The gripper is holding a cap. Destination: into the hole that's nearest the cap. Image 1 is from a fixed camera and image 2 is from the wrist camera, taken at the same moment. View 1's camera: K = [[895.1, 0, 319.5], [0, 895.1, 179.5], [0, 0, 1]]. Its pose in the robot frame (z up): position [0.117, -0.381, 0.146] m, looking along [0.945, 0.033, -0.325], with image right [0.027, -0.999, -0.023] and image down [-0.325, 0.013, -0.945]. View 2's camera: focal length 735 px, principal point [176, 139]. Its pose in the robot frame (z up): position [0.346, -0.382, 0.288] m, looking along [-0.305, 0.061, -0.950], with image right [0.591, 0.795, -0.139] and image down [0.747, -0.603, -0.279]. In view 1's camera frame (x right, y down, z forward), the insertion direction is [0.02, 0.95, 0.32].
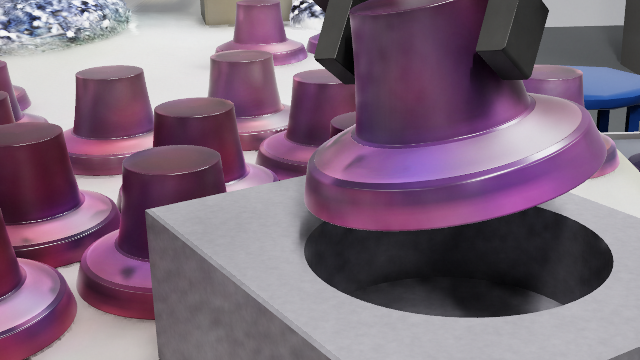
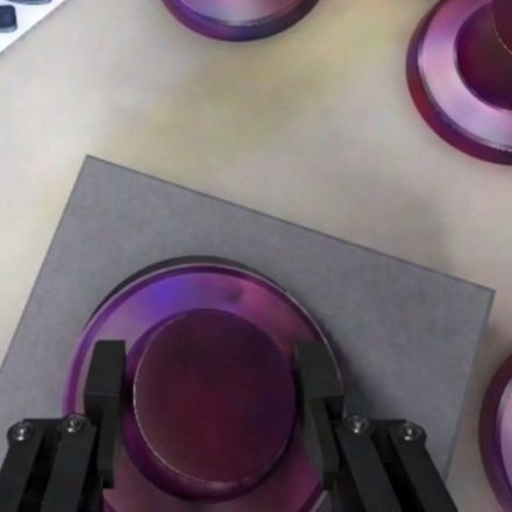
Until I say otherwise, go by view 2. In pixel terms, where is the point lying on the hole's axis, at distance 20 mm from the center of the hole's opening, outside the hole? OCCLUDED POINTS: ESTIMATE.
[188, 389]

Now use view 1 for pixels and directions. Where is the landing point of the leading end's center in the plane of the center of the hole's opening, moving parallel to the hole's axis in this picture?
[448, 238]

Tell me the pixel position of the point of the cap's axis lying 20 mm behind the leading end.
[437, 97]

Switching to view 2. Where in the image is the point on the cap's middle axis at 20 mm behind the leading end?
[207, 400]

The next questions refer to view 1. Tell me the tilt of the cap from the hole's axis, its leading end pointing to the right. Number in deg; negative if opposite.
11

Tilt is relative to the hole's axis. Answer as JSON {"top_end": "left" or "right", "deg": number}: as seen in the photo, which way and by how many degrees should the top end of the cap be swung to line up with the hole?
{"top_end": "right", "deg": 11}

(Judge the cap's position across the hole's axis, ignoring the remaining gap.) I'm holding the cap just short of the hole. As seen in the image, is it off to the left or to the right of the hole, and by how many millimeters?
To the left, 2 mm

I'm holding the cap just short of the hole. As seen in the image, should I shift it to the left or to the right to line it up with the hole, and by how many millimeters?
To the right, 2 mm

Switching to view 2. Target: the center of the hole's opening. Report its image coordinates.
[196, 386]

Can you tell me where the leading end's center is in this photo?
[203, 403]

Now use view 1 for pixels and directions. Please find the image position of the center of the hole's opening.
[455, 246]

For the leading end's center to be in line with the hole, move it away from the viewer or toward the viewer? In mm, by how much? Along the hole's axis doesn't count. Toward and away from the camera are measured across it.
5 mm toward

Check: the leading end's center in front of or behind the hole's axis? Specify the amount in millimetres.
5 mm behind

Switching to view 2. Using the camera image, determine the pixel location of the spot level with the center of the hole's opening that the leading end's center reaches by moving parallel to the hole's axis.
[210, 399]

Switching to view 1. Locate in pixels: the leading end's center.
[450, 169]

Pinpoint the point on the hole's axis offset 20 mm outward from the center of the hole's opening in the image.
[457, 175]
